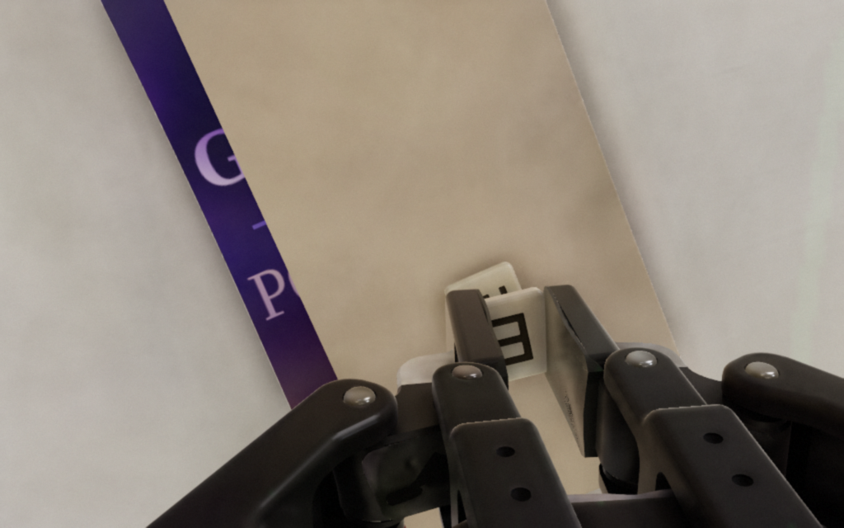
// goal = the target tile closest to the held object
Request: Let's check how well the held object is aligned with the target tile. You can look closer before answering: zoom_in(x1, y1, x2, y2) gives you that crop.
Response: zoom_in(430, 210, 630, 410)
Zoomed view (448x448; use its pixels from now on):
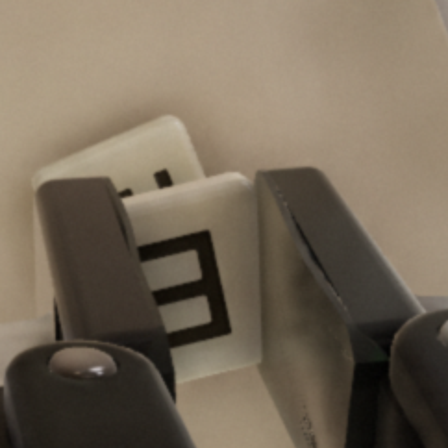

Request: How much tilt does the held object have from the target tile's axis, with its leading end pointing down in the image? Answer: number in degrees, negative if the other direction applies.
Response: 0

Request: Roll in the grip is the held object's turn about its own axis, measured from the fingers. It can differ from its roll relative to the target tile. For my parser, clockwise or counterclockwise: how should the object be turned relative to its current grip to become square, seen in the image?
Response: clockwise

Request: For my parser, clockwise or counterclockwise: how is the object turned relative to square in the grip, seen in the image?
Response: counterclockwise

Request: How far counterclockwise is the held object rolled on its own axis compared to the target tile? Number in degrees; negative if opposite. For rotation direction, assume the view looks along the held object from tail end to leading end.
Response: -10

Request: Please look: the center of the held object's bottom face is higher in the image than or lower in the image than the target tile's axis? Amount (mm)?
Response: Lower, 1.0 mm

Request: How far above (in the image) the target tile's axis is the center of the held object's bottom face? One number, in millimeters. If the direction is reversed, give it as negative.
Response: -1.0

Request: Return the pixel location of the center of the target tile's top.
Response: [136, 220]

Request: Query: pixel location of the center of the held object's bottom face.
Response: [173, 278]

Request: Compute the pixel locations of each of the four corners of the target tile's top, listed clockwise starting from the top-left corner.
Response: [29, 178], [180, 113], [241, 261], [92, 326]

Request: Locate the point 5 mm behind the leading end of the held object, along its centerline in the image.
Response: [182, 290]

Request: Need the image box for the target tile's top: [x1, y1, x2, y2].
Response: [29, 113, 241, 326]

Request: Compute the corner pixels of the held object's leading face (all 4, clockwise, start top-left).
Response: [62, 211], [244, 167], [282, 344], [103, 388]

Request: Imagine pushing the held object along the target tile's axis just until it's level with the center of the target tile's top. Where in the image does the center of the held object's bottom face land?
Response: [137, 229]

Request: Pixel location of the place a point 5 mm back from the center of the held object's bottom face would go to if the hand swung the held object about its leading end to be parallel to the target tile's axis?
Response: [181, 290]

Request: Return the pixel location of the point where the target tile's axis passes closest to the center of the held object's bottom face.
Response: [172, 268]
